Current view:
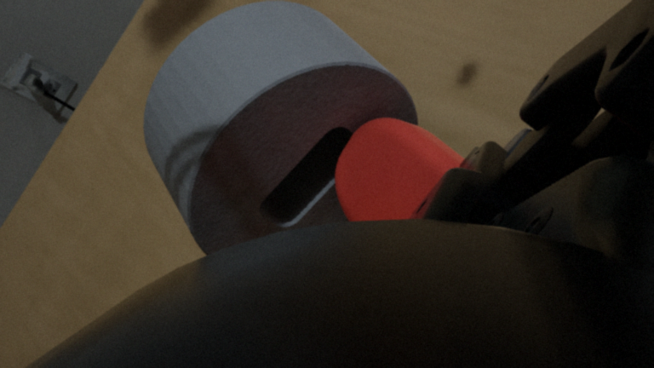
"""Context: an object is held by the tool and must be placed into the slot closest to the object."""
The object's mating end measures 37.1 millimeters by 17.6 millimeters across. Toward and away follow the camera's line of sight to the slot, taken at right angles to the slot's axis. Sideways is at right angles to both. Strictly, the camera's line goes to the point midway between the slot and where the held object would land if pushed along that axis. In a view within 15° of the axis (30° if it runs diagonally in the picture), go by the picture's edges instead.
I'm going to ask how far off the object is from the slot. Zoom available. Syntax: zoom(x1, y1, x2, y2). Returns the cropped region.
zoom(180, 0, 490, 310)
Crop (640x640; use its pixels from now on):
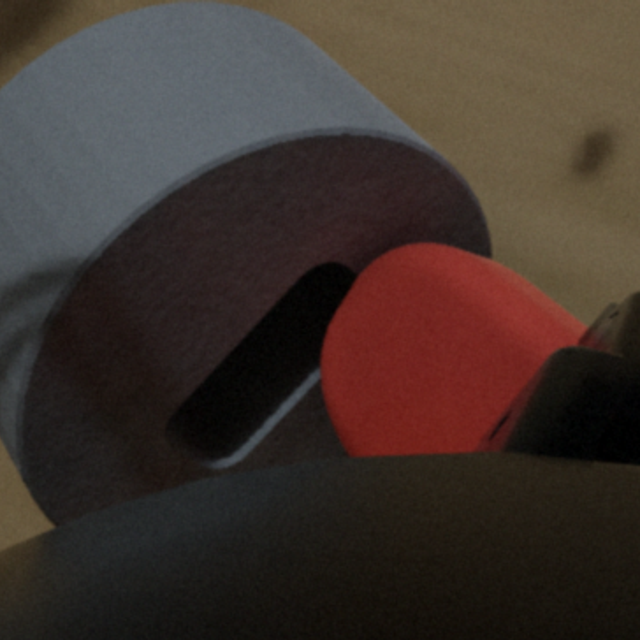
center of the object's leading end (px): (374, 303)
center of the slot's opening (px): (273, 369)
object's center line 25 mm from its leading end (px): (467, 401)
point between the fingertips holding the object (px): (553, 499)
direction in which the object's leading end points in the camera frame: [-0.49, -0.59, 0.64]
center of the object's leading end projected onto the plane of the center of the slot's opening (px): (373, 301)
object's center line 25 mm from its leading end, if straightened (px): (466, 402)
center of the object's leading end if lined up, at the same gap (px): (274, 371)

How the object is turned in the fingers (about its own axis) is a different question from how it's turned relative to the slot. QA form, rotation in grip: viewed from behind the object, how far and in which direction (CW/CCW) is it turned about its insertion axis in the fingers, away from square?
7° CCW

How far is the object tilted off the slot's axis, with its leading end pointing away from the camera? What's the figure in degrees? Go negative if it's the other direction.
0

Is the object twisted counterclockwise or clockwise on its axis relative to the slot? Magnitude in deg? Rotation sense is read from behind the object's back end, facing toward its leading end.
counterclockwise, 16 degrees

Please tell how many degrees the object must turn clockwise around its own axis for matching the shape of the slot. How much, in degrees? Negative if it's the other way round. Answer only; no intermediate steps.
16

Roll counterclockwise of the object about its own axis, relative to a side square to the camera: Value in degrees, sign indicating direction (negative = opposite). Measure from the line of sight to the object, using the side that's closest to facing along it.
21
